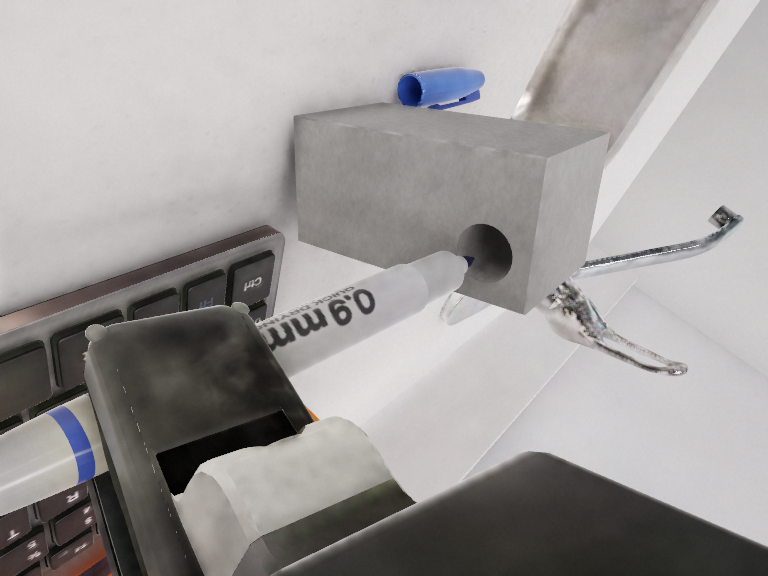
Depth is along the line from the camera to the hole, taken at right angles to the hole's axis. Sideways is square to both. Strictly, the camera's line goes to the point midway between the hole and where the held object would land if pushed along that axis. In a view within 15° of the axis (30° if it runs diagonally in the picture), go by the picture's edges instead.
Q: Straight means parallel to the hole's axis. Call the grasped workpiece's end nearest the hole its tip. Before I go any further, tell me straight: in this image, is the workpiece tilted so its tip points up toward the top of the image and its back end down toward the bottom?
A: No
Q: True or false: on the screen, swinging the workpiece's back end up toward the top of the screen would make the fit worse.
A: True
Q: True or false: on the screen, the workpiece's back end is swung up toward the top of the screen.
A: True
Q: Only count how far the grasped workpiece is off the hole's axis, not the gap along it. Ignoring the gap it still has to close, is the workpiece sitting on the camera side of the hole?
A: Yes
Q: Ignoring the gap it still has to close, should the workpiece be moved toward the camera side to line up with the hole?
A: No
